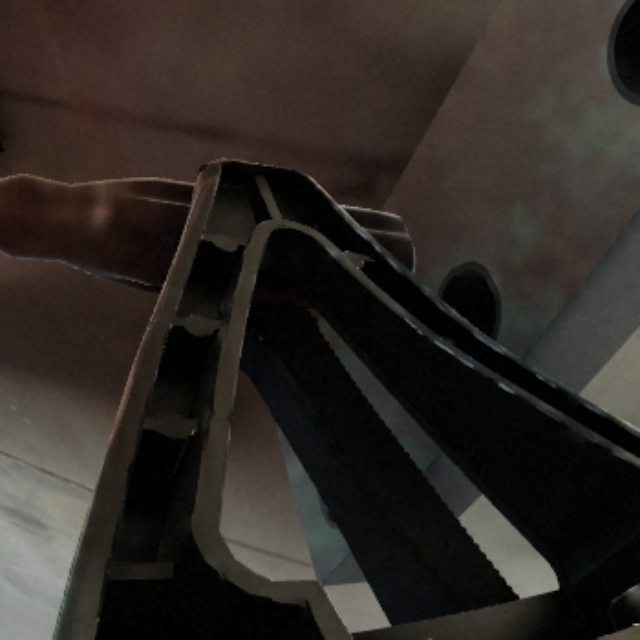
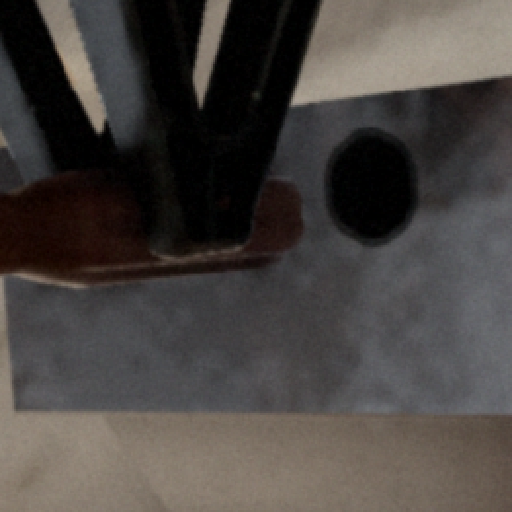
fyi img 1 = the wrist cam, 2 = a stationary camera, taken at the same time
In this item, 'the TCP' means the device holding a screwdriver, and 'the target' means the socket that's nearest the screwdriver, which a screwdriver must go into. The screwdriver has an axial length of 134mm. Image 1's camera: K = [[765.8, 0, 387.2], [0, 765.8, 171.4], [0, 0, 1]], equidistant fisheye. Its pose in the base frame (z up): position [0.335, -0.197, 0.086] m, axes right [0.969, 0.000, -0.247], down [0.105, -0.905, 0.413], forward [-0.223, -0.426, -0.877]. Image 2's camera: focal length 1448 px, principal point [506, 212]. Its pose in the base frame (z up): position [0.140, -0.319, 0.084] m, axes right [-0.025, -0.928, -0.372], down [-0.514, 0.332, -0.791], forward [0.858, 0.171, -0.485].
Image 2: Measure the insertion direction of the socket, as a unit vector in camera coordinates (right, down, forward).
[0.53, -0.04, 0.85]

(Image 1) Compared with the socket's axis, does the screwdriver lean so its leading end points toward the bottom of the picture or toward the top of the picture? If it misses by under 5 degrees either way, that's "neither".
neither

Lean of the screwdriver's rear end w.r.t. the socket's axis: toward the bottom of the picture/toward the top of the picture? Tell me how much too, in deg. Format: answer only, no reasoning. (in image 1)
1 degree down

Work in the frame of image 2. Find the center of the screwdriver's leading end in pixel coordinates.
[274, 215]

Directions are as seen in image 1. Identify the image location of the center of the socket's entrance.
[464, 317]

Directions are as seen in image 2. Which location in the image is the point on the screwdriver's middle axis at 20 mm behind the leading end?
[173, 222]

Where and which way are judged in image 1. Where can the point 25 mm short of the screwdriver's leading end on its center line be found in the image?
[229, 245]

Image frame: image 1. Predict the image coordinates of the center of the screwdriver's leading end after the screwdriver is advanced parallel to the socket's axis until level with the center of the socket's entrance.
[477, 274]

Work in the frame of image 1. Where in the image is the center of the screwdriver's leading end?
[398, 265]

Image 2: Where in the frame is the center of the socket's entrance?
[370, 187]

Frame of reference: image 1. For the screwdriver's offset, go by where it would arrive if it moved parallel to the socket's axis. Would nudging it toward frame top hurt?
Yes

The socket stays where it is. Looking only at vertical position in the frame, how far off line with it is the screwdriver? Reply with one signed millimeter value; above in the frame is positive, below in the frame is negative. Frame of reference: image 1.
+6.8 mm

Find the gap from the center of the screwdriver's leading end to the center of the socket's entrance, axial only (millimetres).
14.2

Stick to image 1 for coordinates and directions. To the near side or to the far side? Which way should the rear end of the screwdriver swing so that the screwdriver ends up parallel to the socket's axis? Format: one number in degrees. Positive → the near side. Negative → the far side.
+1

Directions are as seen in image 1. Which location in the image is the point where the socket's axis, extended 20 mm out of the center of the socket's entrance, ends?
[349, 308]

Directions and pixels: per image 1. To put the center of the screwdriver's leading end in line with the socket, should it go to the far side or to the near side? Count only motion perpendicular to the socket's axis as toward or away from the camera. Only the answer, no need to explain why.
Far side

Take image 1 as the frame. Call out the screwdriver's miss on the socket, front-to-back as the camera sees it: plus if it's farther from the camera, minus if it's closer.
-2.2 mm

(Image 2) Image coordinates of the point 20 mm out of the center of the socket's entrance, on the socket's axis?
[280, 191]

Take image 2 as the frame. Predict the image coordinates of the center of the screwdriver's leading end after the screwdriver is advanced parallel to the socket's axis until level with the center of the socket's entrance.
[338, 211]
